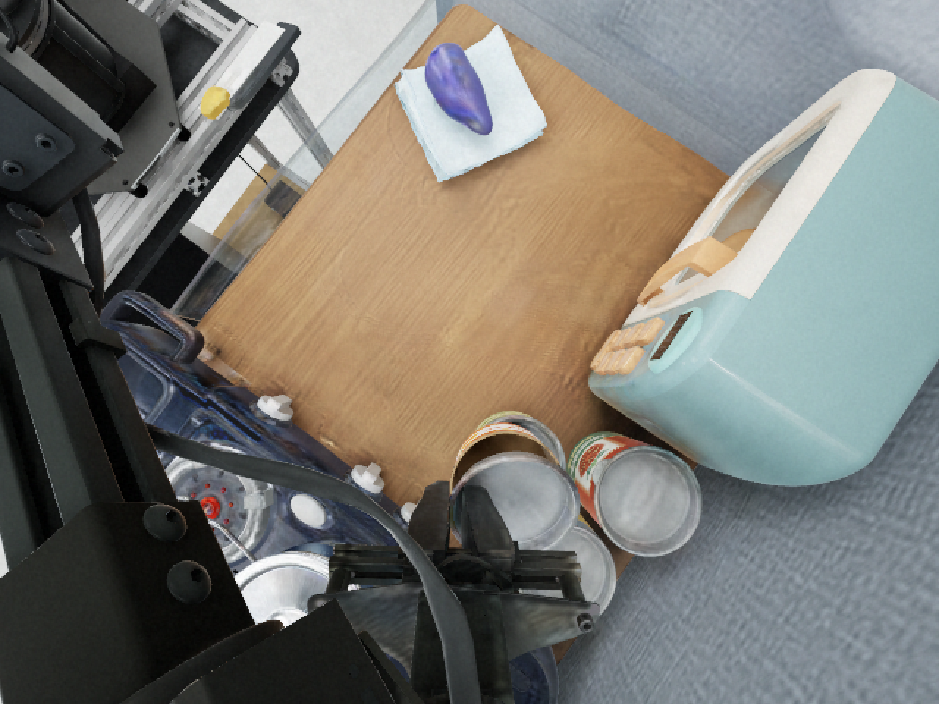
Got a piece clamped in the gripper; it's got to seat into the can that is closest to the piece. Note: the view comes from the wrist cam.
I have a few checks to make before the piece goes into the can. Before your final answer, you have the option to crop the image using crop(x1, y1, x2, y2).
crop(400, 350, 650, 600)
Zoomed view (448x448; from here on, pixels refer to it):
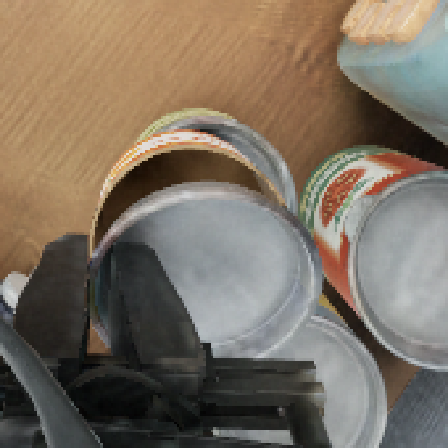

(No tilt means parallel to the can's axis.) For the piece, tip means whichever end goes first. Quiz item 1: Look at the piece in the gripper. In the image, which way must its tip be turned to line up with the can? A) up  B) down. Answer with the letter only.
B

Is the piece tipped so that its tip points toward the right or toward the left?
Its tip points toward the left.

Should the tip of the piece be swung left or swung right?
It should be swung right.

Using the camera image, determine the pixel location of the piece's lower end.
(199, 267)

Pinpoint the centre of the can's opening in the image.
(192, 249)

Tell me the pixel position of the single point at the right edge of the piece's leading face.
(302, 261)

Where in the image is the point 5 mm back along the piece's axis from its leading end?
(202, 279)

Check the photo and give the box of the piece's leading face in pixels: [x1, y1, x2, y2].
[95, 180, 302, 345]

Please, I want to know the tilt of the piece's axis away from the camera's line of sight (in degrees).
43 deg

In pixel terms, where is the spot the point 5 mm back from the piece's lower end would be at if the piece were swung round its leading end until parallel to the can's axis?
(201, 272)

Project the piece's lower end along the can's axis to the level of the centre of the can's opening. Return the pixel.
(195, 251)
